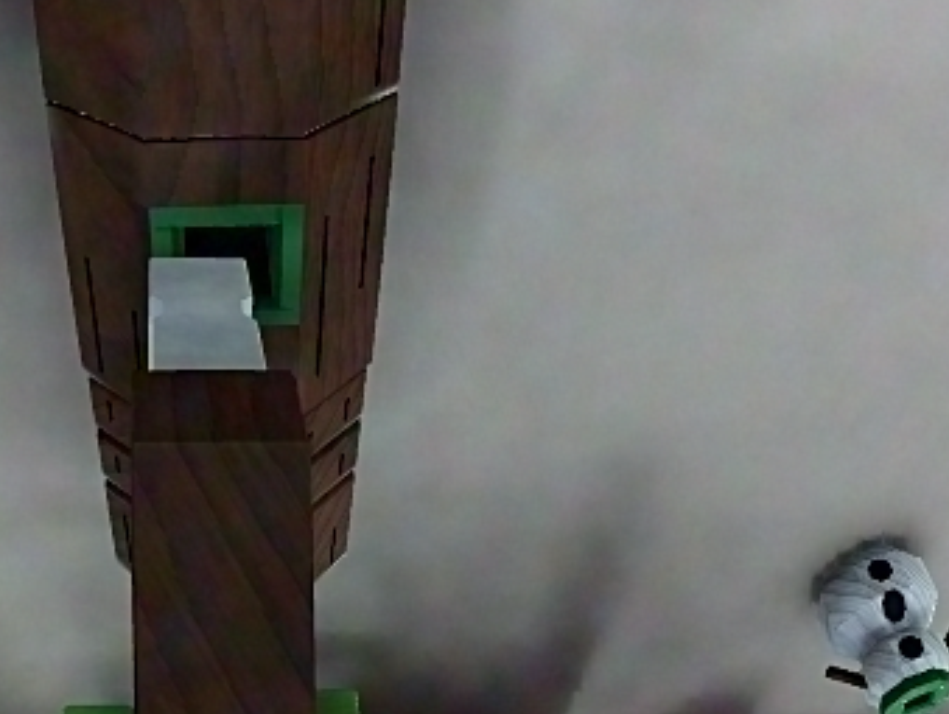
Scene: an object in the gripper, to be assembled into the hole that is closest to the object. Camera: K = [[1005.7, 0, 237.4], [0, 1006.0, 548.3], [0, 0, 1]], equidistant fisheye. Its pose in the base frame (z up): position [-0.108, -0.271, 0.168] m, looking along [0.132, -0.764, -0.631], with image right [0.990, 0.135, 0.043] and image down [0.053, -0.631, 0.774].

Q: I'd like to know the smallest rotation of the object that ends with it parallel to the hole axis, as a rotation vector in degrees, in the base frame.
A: [8, -1, 0]

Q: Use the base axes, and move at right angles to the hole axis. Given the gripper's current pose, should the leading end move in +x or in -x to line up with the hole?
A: +x

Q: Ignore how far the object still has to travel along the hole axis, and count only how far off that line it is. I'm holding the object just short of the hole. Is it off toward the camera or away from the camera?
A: It's off toward the camera.

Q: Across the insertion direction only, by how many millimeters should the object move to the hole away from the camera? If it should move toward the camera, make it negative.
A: +4 mm

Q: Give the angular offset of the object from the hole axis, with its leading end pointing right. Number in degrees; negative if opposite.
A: -2.2

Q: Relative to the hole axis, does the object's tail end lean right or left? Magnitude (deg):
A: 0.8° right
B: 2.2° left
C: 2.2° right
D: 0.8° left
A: C

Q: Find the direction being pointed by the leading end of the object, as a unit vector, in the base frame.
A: [-0.02, -0.14, -0.99]

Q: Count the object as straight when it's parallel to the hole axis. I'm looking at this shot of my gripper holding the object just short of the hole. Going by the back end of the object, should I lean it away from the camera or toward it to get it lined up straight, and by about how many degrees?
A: Away from the camera, 7.9°

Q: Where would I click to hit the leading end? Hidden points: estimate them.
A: (194, 287)

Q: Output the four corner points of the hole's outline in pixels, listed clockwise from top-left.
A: (175, 228), (278, 225), (276, 306), (179, 309)

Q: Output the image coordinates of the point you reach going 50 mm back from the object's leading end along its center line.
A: (219, 547)

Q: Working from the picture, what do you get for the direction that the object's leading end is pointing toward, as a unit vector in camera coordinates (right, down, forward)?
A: [-0.08, -0.68, 0.73]

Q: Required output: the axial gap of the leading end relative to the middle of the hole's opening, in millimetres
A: 10 mm

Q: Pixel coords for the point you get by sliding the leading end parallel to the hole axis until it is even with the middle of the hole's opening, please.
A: (194, 243)

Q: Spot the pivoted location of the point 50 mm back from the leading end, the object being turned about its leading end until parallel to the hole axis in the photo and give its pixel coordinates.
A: (201, 597)
